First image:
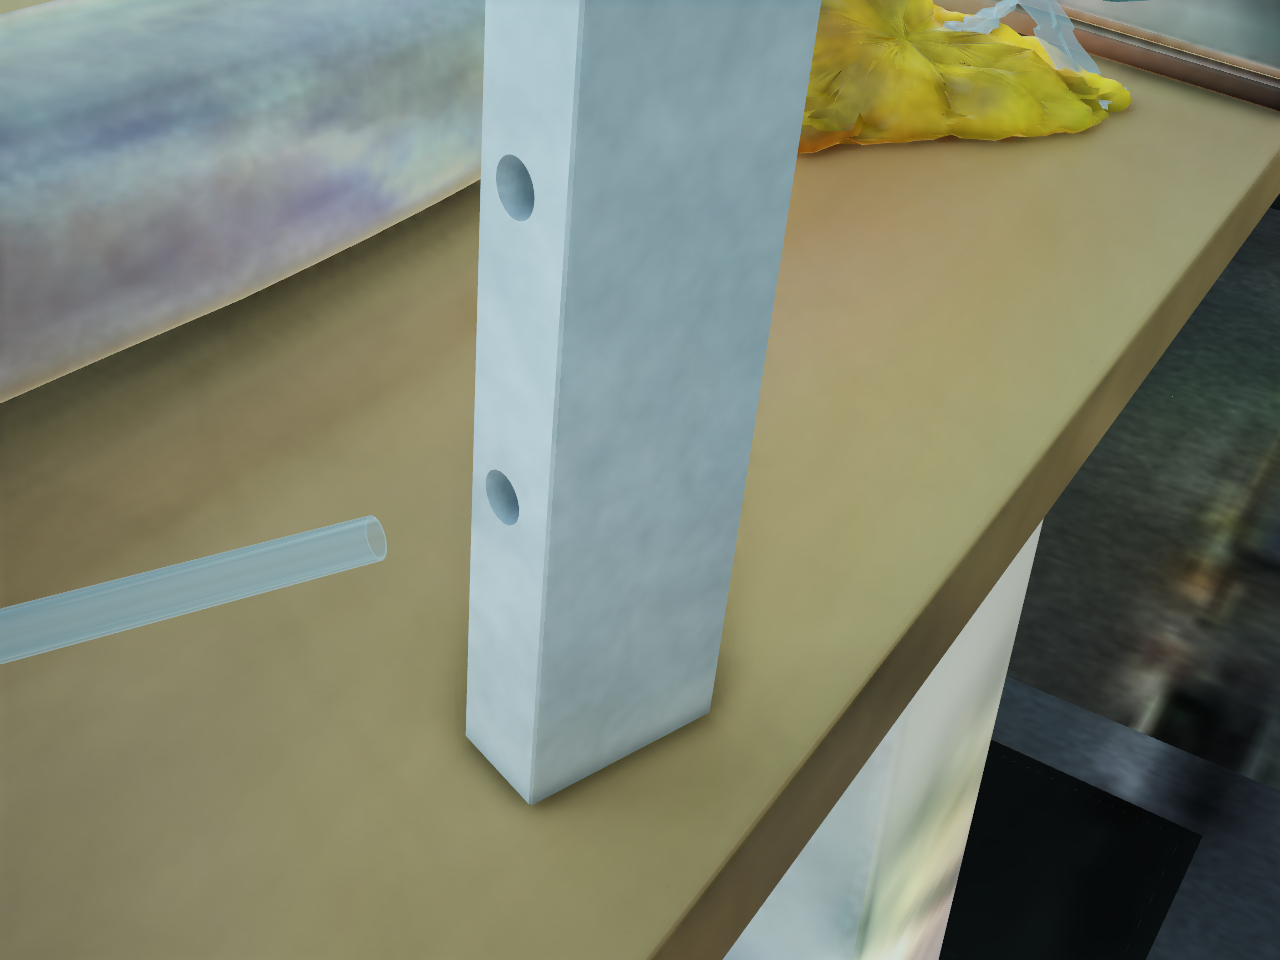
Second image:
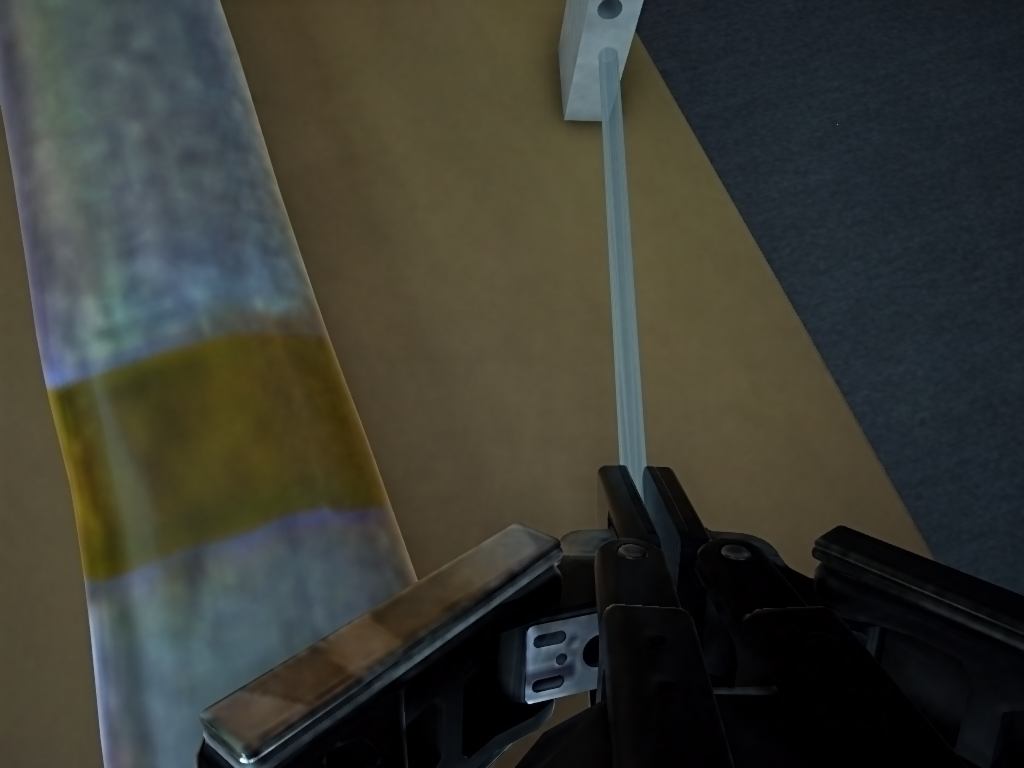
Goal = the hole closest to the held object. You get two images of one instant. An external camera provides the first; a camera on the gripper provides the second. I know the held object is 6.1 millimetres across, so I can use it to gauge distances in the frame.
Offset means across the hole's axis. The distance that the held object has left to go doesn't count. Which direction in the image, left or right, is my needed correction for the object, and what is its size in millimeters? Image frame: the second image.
Right, 2.1 mm
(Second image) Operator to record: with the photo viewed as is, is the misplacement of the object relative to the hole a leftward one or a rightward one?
Leftward
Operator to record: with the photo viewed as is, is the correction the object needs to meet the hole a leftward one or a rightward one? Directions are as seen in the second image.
Rightward
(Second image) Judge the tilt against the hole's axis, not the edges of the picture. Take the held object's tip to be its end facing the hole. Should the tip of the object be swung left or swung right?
It should be swung left.
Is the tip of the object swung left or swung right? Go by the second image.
It's swung right.
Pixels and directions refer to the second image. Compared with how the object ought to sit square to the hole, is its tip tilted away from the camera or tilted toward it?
Away from the camera
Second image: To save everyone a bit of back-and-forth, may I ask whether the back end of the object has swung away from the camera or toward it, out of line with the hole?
Toward
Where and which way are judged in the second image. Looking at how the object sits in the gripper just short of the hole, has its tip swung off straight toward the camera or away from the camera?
Its tip has swung 5.2° away from the camera.
